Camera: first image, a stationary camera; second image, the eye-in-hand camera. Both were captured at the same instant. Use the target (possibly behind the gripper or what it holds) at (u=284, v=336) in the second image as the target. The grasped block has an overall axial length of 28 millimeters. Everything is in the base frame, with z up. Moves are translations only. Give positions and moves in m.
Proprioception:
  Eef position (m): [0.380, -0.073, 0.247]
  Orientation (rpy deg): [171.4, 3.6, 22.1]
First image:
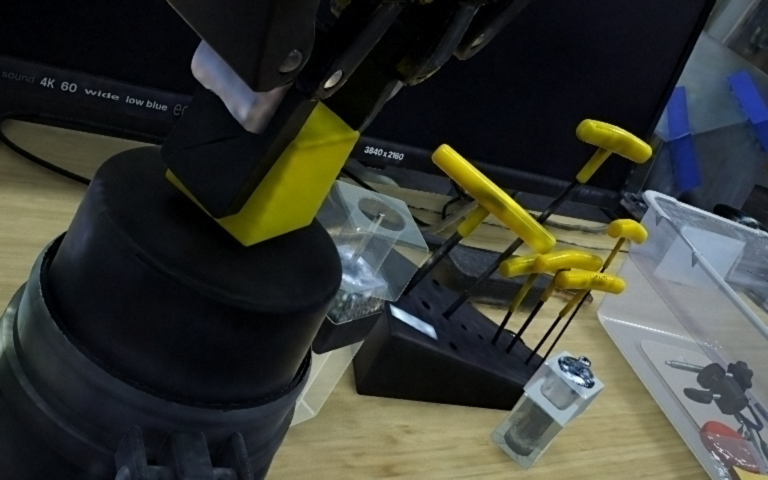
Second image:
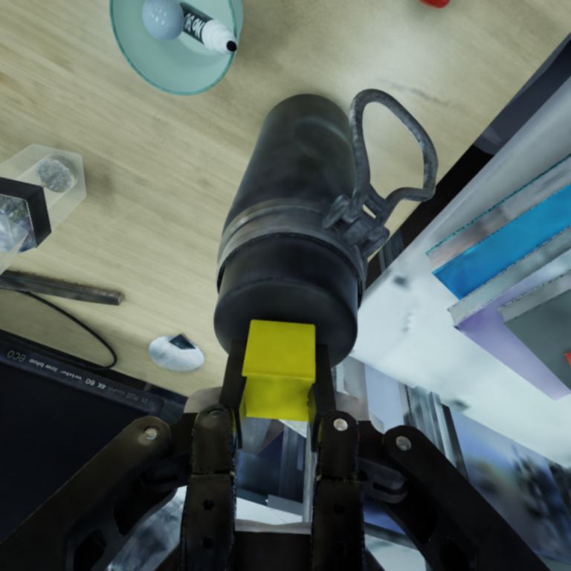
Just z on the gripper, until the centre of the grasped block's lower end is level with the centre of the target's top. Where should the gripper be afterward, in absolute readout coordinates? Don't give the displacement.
[0.380, -0.073, 0.242]
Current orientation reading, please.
[171.4, 3.6, 22.1]
